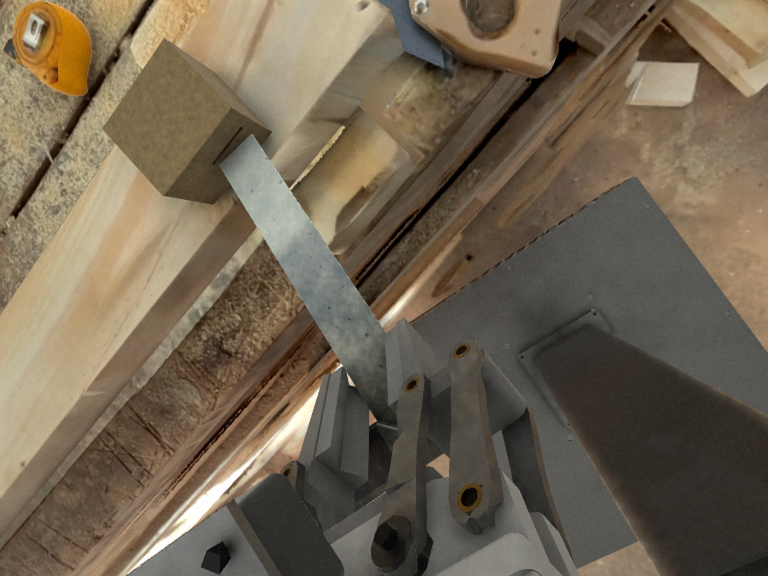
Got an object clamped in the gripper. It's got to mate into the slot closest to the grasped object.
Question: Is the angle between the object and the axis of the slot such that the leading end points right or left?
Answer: Right
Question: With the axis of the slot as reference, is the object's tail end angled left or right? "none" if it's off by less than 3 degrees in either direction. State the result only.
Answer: Left
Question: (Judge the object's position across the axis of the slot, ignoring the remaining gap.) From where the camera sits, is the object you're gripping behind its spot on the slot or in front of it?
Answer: Behind
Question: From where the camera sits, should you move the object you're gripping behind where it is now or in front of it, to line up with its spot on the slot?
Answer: In front
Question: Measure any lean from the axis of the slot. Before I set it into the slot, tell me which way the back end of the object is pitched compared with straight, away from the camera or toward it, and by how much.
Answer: Toward the camera by 10.7°
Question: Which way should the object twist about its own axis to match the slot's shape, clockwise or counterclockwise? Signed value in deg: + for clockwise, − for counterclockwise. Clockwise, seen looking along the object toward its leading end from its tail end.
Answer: -3.0
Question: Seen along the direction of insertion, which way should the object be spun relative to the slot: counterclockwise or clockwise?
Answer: It should be spun counterclockwise.
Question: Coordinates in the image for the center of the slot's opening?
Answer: (227, 146)
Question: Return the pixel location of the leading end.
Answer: (235, 150)
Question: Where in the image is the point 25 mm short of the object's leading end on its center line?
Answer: (255, 180)
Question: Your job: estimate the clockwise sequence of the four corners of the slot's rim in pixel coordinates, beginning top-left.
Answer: (240, 126), (243, 127), (214, 165), (211, 164)
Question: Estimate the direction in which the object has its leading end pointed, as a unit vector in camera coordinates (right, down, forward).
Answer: [-0.55, -0.79, 0.28]
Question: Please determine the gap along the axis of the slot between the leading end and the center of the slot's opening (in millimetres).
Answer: 3.1
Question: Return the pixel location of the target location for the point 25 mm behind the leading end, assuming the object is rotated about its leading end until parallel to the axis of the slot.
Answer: (263, 179)
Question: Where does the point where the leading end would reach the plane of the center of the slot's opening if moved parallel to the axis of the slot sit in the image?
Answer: (232, 146)
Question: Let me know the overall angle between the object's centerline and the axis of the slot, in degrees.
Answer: 13.7
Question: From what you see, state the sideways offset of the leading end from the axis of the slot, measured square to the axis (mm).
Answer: 4.2
